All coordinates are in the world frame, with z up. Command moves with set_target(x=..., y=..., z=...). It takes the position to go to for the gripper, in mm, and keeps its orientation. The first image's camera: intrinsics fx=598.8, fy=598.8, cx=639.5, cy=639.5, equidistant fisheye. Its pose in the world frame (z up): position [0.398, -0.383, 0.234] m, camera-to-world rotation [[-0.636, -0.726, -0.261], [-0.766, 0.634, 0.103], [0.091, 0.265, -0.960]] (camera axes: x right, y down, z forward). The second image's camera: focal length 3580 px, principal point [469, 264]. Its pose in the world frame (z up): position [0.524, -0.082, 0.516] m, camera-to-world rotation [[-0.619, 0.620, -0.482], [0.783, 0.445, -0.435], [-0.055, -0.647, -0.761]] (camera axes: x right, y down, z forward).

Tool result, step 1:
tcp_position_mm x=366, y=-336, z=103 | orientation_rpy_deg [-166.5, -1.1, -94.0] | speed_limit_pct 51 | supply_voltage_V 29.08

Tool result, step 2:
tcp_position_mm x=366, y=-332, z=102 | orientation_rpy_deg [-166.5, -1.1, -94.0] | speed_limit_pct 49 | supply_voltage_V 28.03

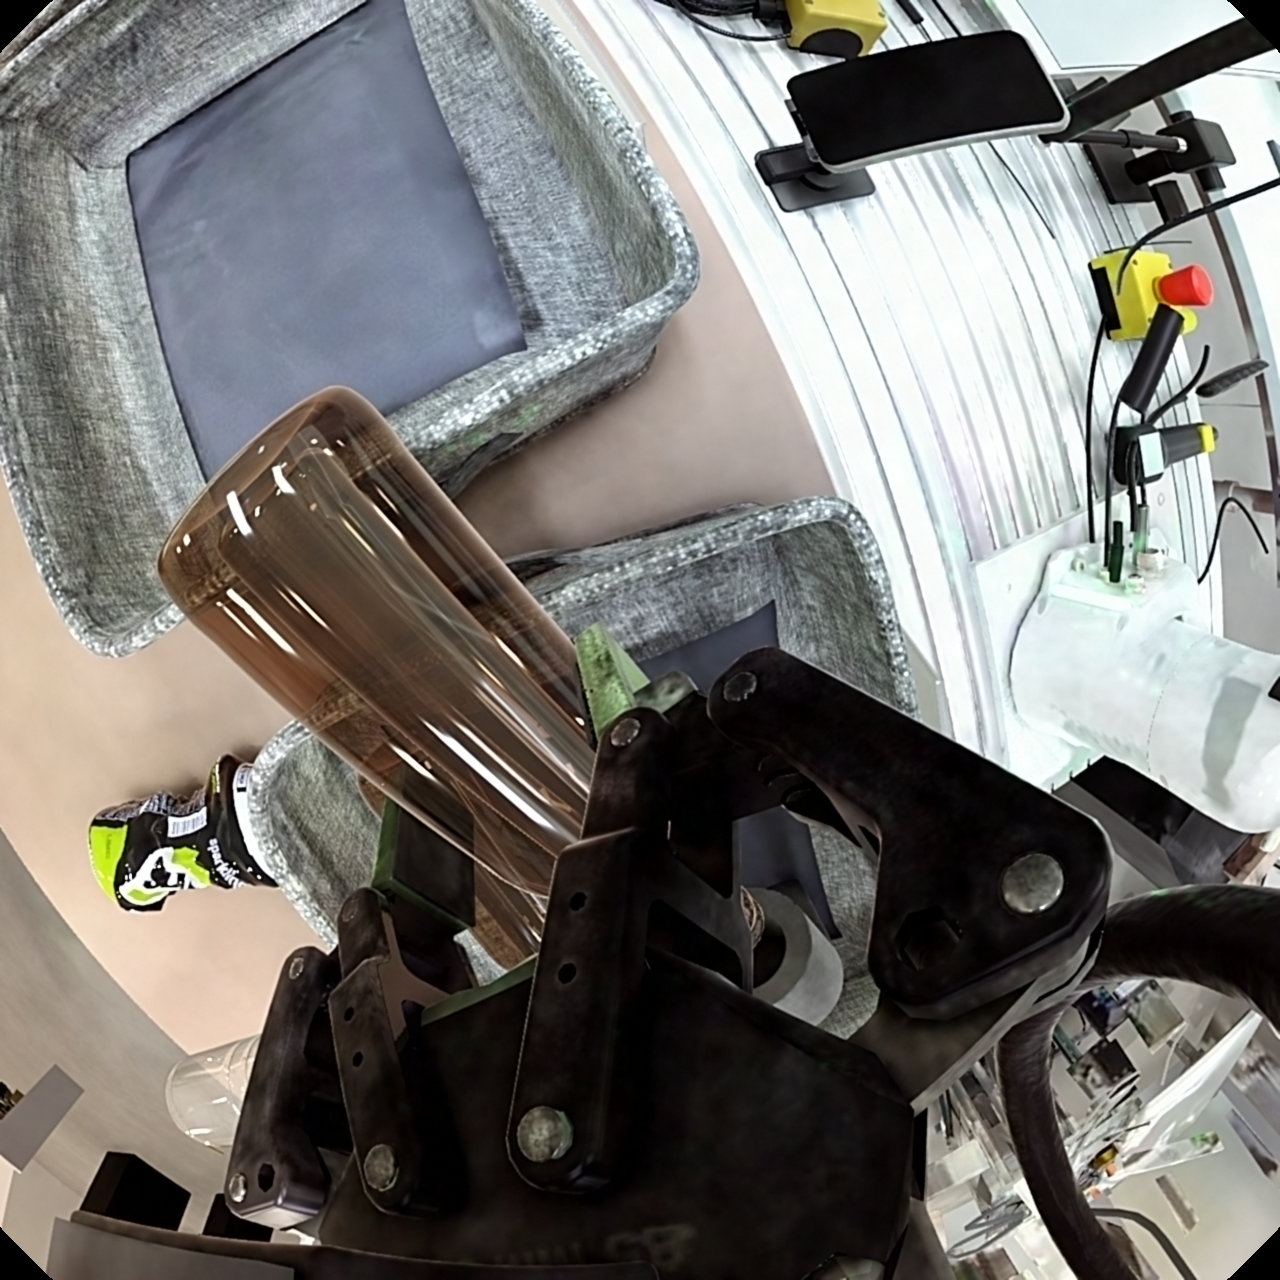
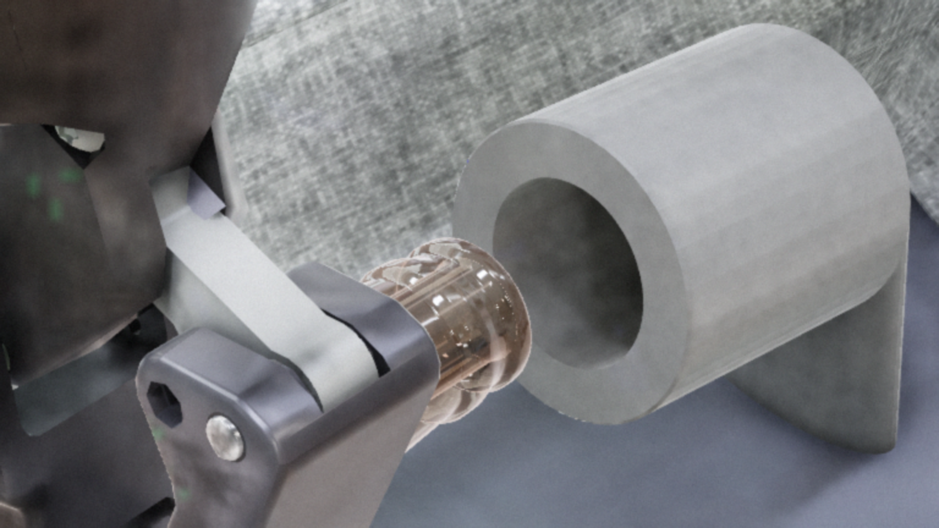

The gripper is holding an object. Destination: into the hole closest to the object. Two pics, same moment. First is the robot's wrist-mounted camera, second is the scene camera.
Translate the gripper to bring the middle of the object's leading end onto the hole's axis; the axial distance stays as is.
set_target(x=366, y=-329, z=103)
